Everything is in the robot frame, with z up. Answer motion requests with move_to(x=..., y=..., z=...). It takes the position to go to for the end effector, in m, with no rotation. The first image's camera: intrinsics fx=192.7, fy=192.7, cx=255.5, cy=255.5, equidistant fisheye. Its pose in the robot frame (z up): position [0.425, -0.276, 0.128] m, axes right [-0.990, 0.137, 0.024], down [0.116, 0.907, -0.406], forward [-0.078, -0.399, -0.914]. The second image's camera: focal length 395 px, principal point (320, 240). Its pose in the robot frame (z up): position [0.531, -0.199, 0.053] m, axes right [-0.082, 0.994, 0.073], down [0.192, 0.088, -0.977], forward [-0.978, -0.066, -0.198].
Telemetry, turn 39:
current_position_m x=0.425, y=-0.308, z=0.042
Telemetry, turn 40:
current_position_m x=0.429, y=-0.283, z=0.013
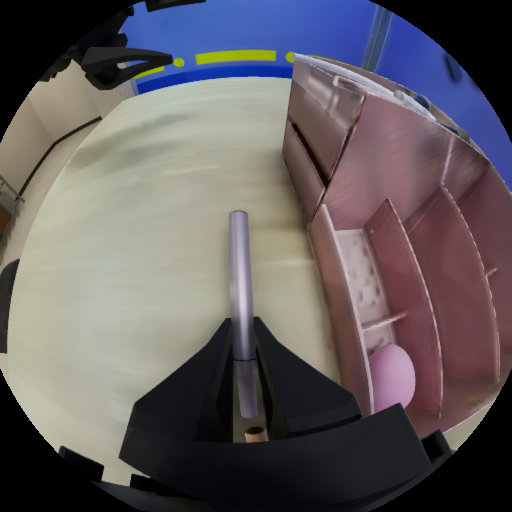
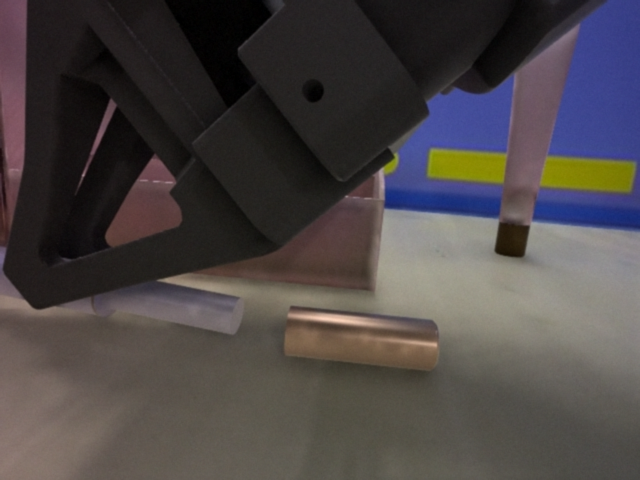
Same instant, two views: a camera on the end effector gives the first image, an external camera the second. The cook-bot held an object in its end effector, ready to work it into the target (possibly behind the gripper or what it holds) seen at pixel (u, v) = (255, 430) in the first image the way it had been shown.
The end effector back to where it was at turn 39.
move_to(x=0.425, y=-0.308, z=0.042)
